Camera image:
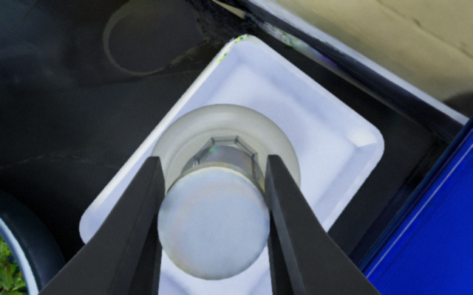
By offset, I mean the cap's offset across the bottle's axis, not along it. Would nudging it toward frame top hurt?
No
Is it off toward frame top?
No
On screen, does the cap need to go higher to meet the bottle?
Yes
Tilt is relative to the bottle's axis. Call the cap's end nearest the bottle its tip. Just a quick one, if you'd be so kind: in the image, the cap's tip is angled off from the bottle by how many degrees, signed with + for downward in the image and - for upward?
-6°
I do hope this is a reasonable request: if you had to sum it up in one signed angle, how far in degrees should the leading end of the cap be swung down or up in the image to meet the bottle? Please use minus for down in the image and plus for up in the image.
-6°
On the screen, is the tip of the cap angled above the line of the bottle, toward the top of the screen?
Yes
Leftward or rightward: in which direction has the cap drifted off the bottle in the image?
Leftward
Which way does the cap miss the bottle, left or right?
left
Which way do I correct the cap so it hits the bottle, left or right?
right
